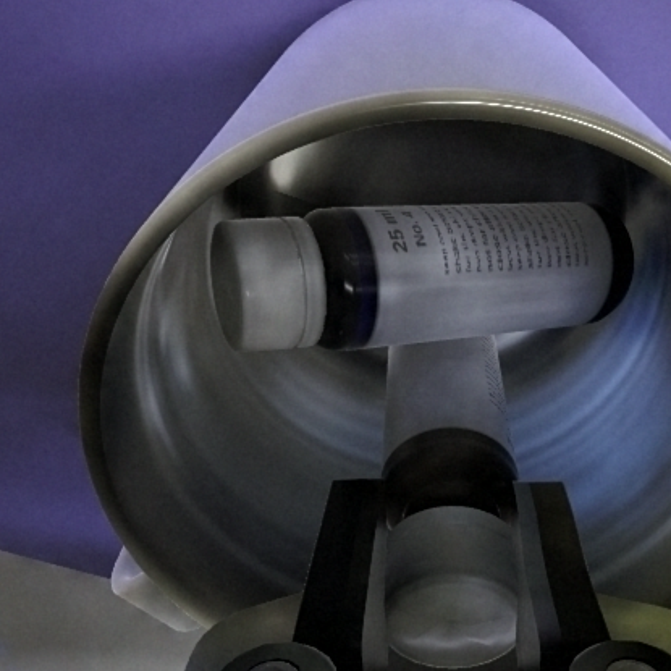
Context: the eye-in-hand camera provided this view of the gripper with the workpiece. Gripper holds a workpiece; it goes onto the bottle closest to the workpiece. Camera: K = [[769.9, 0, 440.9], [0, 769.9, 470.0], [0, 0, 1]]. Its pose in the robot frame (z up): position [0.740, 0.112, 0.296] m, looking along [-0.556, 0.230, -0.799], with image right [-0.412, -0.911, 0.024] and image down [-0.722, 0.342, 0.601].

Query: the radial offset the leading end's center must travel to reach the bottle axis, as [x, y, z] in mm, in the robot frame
[-1.5, 0.4, 0.0]

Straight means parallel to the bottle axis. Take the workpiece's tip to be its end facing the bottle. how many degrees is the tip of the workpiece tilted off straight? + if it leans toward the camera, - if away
+3.2°

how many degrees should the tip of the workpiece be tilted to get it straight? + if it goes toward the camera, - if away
-3.2°

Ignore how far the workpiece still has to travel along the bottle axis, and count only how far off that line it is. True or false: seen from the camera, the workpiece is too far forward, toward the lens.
True

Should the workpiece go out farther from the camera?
Yes

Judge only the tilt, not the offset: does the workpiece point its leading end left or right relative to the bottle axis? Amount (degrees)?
1.3 degrees right

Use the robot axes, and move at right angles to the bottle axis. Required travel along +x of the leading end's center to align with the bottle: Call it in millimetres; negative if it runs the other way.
-1.5

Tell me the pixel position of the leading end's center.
(451, 555)

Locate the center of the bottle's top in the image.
(452, 538)

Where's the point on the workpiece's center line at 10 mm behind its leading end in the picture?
(452, 606)

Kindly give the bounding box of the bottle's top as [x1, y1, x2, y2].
[402, 499, 501, 574]

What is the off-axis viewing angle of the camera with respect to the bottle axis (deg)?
42.1

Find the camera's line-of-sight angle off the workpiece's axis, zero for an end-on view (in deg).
46.6

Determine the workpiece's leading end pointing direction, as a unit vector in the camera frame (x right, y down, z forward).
[0.00, -0.65, 0.76]

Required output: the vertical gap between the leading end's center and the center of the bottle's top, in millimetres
5.5

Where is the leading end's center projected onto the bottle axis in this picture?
(453, 562)

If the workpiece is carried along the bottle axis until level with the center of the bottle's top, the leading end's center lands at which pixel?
(450, 531)
